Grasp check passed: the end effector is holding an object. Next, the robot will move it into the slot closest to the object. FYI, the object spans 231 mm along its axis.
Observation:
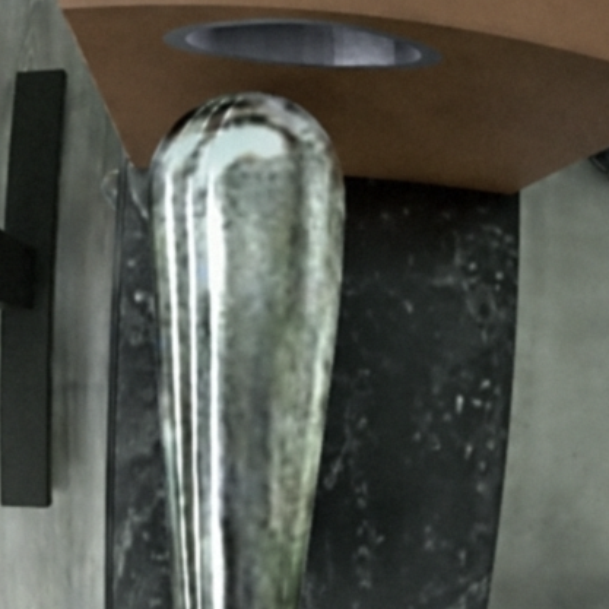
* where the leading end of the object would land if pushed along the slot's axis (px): (253, 45)
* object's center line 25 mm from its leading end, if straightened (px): (247, 301)
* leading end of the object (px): (252, 95)
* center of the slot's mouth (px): (305, 44)
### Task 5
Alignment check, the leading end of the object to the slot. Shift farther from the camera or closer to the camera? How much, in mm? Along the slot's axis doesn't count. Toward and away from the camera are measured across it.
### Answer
0.6 mm closer
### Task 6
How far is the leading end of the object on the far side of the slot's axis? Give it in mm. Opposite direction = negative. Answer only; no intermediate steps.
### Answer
0.6
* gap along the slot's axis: 6.8 mm
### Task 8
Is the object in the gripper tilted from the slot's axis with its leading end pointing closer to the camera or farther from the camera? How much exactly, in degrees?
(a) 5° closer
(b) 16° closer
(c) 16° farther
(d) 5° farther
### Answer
d
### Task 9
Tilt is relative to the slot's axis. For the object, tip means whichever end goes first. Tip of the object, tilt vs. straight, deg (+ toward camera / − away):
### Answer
-5°
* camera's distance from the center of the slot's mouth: 8.9 cm
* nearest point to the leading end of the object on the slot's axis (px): (305, 95)
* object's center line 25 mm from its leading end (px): (246, 299)
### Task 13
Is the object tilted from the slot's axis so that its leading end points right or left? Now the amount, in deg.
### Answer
0°
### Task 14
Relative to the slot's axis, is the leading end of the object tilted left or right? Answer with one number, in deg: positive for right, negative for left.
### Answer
0
